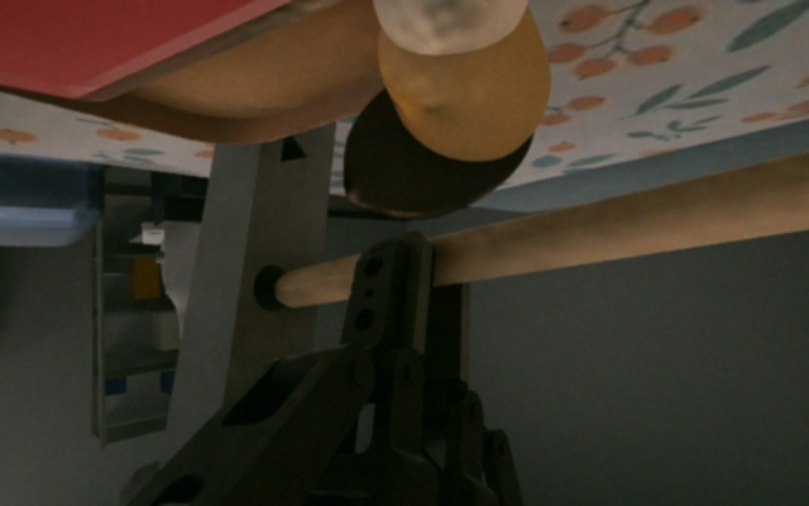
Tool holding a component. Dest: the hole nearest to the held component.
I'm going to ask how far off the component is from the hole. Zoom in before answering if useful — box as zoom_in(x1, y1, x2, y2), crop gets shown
zoom_in(250, 250, 390, 390)
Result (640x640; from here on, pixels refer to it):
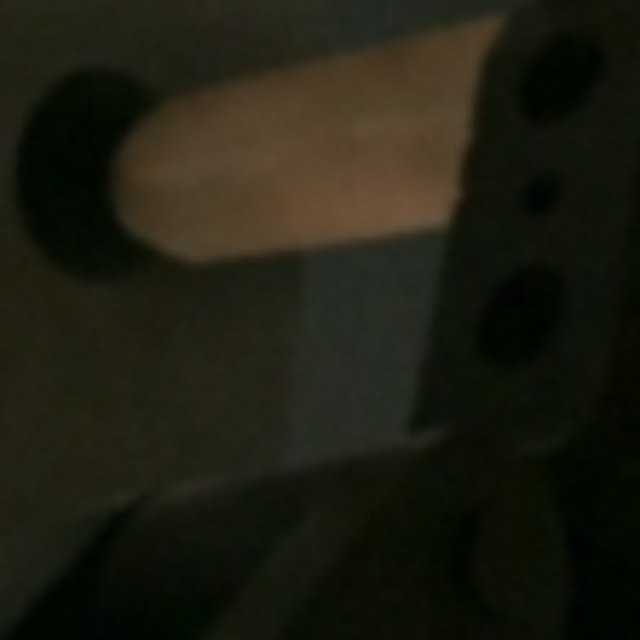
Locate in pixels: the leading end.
[156, 186]
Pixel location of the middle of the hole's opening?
[105, 176]
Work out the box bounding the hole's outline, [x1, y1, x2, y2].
[15, 68, 189, 285]
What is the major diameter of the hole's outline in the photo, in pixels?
218
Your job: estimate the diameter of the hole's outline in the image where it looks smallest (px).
174
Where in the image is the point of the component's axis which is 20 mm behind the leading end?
[312, 155]
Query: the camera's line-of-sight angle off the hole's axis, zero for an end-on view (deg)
39
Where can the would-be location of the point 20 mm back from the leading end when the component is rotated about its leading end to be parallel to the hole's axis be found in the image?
[317, 175]
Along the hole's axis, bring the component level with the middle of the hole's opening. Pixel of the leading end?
[147, 186]
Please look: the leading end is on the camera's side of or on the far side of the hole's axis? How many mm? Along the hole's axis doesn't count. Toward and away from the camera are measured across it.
4.5 mm to the far side
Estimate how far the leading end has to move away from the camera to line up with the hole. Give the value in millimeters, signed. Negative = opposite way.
-4.5
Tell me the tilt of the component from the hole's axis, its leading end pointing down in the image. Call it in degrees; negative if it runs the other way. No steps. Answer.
5
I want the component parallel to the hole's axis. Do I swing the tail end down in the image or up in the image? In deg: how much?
5° down
